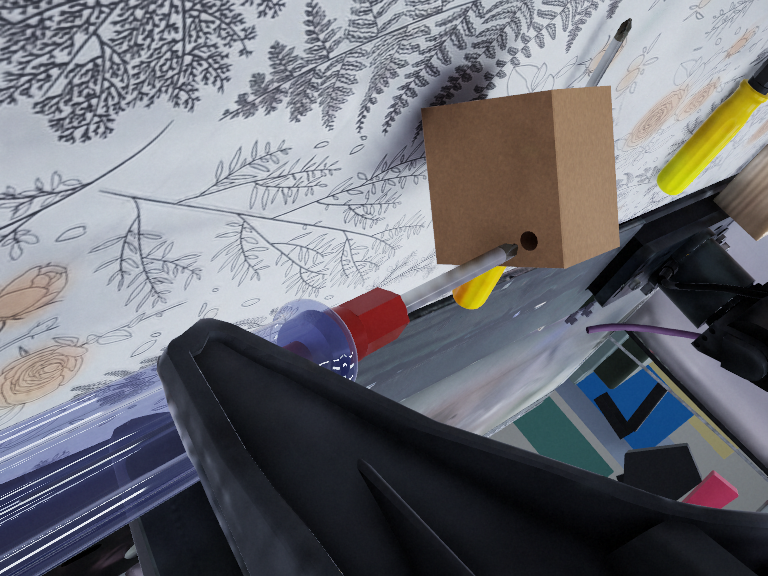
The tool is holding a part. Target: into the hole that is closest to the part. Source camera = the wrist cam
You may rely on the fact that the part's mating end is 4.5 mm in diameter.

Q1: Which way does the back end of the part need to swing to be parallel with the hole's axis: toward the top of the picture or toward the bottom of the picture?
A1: up
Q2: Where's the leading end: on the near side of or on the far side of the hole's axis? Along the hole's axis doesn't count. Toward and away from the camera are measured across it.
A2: near side
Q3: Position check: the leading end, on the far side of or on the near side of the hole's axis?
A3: near side
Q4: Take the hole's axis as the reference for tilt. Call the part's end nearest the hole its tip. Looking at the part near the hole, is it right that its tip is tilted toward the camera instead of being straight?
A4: No
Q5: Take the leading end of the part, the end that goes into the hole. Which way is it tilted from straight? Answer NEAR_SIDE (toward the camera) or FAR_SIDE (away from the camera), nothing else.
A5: FAR_SIDE
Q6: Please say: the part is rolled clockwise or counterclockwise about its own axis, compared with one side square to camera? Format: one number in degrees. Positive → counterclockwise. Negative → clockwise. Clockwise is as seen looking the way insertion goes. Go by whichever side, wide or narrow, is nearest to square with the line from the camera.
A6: -24
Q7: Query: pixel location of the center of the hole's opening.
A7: x=528, y=241
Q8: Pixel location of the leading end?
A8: x=516, y=246
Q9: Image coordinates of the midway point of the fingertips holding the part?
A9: x=214, y=375
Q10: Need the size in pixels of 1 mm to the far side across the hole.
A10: 3.0
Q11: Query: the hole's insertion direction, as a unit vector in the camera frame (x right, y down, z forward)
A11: [0.66, -0.22, 0.72]
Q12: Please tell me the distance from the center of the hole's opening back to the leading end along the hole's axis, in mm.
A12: 9.5 mm
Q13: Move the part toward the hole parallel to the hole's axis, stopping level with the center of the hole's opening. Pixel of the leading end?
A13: x=534, y=240
